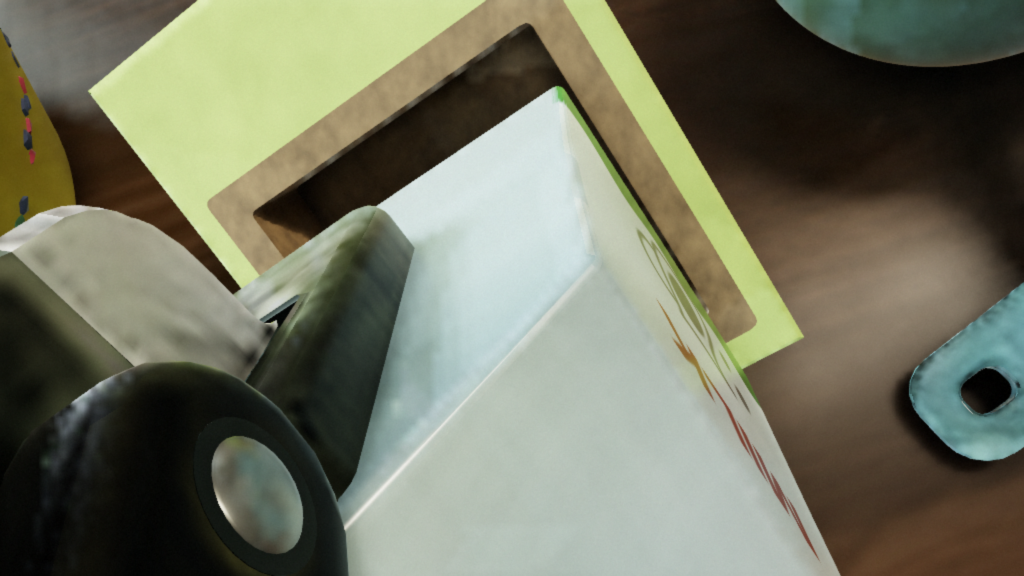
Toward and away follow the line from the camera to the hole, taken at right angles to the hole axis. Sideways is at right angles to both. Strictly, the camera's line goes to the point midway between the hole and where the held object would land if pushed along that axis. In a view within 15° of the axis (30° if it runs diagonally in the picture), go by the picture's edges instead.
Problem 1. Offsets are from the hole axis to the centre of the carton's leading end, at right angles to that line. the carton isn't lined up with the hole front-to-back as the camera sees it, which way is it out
back, away from the camera
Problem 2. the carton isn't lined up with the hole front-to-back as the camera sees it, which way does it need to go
forward, toward the camera
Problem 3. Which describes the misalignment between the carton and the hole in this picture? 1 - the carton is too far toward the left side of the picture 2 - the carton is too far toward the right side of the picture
2
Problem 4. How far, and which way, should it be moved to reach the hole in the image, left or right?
7 mm left
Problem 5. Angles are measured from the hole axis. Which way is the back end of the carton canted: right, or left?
It's canted right.
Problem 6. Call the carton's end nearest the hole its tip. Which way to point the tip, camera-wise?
Away from the camera.
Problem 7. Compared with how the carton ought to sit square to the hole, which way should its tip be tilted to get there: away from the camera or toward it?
Away from the camera
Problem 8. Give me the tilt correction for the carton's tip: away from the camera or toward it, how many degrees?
Away from the camera, 3°
